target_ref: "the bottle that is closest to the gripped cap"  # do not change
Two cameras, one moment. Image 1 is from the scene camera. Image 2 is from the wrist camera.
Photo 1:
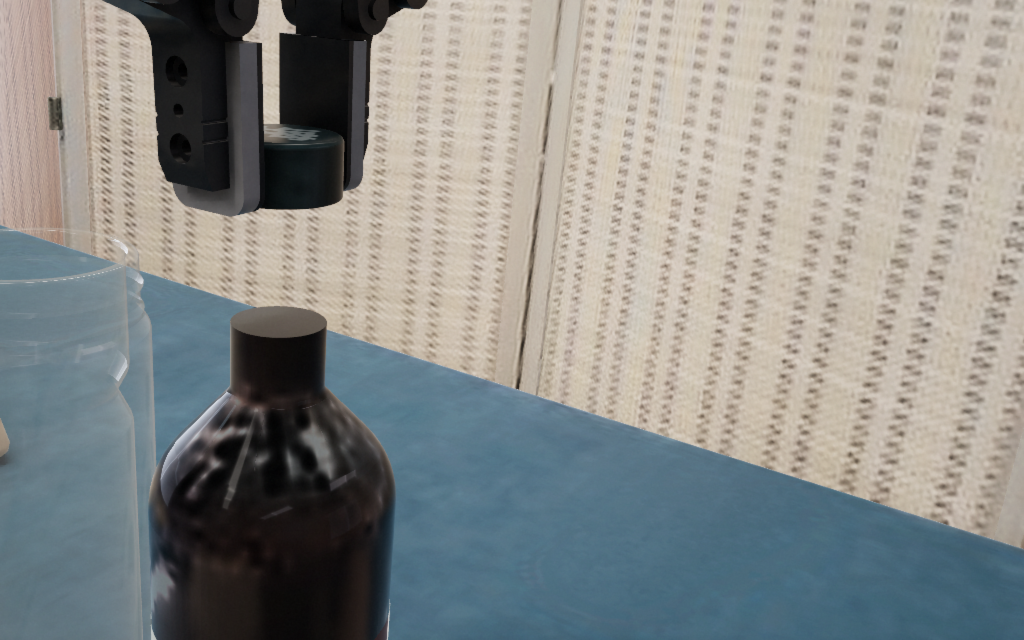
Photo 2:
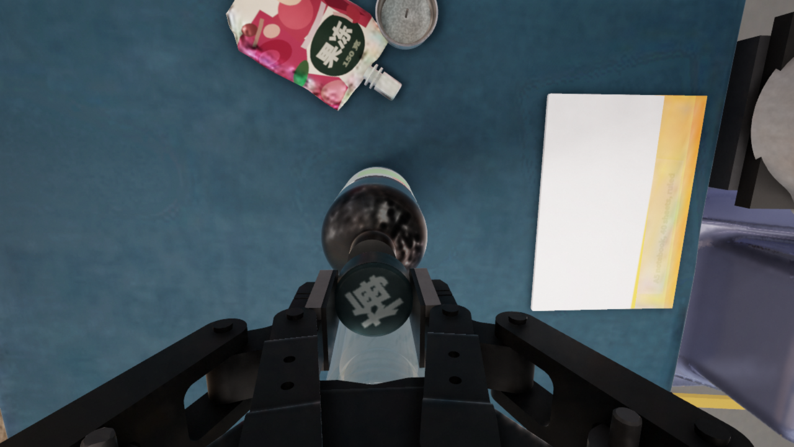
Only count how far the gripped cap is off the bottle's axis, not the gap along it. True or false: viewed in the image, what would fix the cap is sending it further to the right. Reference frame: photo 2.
False
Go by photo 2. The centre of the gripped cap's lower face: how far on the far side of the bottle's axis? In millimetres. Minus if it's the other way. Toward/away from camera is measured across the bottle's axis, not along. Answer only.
-1.6
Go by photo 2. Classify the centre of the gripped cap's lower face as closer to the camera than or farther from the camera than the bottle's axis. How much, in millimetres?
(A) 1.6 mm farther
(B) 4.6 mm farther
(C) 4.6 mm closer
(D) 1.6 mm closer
D
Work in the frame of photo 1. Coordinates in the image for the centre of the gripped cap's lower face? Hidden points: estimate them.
(280, 195)
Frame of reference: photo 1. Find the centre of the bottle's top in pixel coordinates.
(279, 321)
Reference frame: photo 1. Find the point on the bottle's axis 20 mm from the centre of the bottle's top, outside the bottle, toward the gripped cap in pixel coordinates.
(280, 245)
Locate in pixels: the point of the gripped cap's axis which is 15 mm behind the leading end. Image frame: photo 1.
(280, 132)
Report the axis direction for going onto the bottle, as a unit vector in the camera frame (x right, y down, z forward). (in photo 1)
[-0.09, 0.94, 0.32]
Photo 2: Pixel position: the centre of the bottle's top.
(372, 263)
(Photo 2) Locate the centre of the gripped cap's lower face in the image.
(374, 286)
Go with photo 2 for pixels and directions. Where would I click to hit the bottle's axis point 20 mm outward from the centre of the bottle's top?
(370, 278)
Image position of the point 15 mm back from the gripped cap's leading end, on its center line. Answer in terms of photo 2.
(373, 302)
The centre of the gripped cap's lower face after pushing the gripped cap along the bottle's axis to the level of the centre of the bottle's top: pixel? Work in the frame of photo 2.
(375, 260)
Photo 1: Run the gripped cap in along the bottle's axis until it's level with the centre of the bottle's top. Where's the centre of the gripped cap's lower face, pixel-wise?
(278, 324)
